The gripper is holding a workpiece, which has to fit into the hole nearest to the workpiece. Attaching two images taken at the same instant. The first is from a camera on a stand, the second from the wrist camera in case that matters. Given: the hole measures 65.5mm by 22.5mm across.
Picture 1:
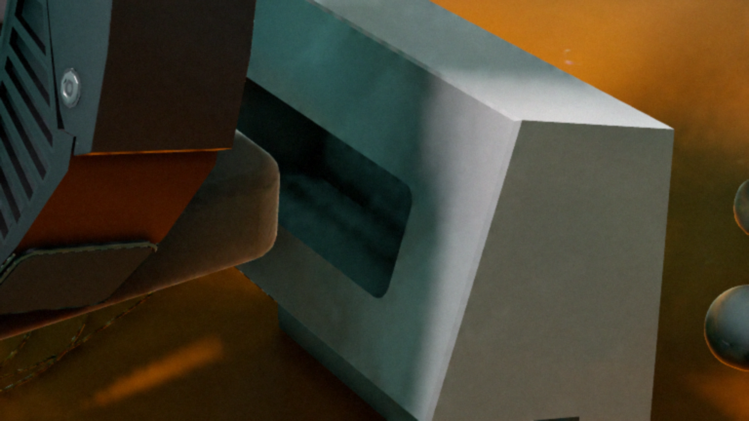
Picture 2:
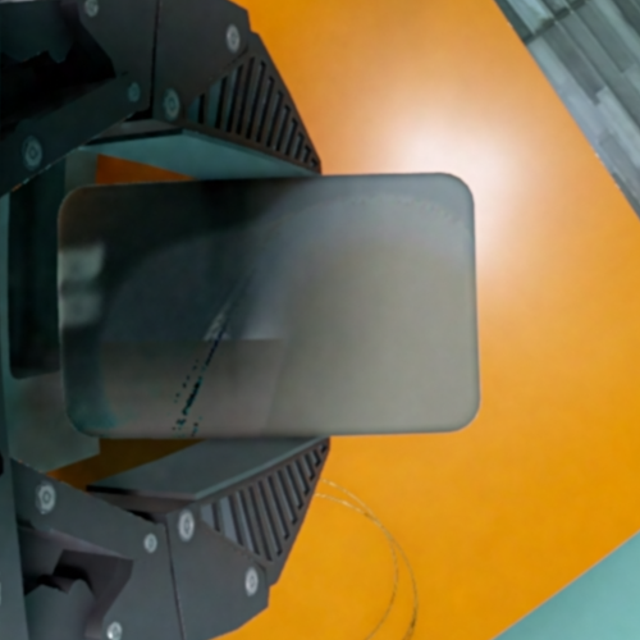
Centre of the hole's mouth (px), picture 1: [302, 177]
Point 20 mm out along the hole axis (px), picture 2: [91, 251]
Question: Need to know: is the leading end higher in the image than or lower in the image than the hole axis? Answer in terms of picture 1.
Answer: Higher
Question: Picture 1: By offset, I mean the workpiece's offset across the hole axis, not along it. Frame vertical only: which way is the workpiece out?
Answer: Toward the top
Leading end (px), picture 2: [70, 311]
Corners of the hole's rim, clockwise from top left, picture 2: [13, 118], [68, 129], [64, 370], [10, 381]
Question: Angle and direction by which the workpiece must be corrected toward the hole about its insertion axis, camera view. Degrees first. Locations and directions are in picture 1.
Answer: 3° counterclockwise
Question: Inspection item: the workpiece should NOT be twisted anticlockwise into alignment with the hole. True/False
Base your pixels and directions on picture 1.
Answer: False
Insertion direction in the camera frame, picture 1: [0.79, 0.01, 0.62]
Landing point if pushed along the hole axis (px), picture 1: [262, 144]
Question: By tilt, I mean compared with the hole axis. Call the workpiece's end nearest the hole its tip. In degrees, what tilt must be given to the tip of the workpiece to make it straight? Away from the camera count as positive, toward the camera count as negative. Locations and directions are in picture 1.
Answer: +3°
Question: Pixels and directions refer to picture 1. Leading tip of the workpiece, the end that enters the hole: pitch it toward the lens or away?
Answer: Away
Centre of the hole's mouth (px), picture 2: [36, 250]
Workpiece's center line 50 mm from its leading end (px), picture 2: [253, 307]
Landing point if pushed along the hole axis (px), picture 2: [33, 309]
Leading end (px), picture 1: [205, 141]
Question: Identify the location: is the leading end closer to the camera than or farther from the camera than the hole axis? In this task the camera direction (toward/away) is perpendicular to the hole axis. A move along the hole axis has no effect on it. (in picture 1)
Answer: Farther
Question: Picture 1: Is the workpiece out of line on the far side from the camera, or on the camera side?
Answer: On the far side from the camera, 14.0 mm.
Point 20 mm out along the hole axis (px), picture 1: [214, 175]
